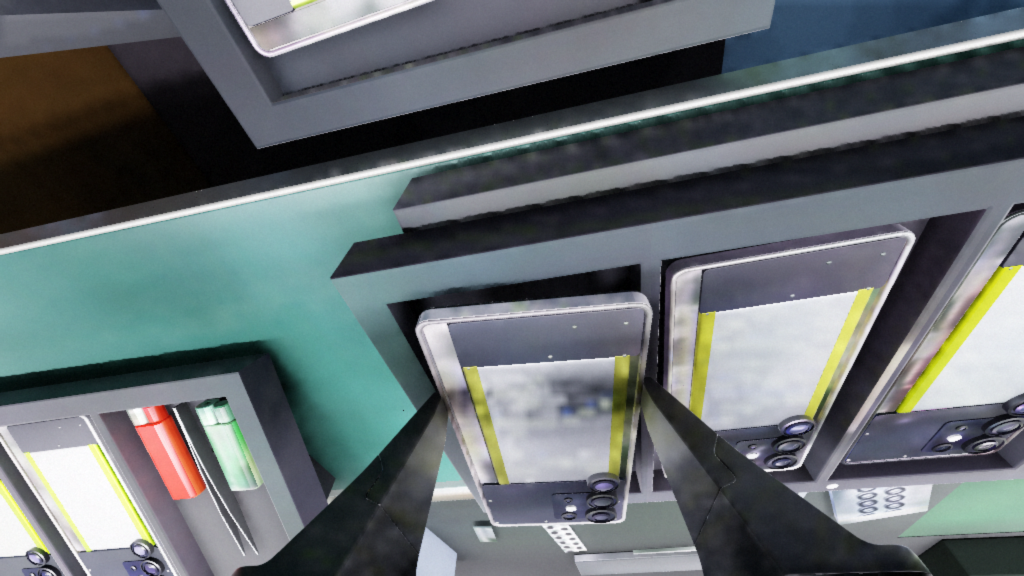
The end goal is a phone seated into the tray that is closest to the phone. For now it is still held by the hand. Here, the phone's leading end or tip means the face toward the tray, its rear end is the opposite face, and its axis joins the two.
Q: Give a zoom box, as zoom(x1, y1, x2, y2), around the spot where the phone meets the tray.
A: zoom(180, 86, 670, 576)
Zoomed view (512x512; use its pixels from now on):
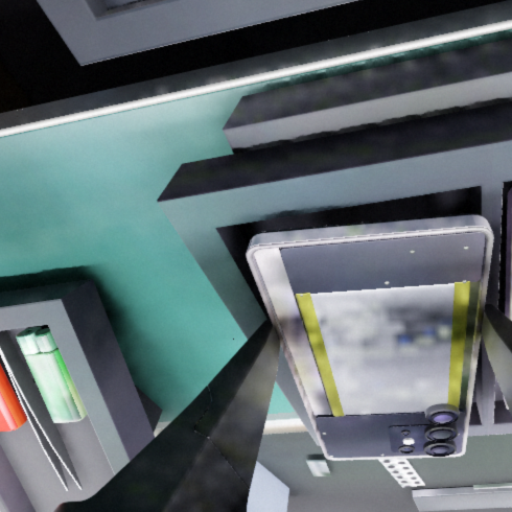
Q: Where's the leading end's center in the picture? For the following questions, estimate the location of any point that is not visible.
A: [383, 367]
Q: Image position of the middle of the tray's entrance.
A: [382, 352]
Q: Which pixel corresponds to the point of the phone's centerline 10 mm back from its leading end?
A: [384, 388]
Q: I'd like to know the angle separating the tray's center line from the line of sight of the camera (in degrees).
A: 58.8°
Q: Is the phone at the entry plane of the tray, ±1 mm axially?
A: no
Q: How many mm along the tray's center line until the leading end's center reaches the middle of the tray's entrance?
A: 9.7 mm
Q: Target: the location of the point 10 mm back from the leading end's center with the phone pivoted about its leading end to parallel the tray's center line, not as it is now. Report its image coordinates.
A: [384, 389]
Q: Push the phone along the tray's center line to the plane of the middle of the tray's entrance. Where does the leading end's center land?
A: [382, 347]
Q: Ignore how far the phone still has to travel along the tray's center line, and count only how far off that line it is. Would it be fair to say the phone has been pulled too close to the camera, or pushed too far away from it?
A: pulled
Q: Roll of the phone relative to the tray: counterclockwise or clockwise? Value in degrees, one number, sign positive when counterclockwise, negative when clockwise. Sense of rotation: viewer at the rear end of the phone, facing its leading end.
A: -5.0
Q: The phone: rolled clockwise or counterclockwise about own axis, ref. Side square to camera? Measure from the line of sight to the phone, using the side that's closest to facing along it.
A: counterclockwise
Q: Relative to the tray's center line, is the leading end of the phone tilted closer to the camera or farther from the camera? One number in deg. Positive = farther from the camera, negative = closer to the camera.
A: +1.4
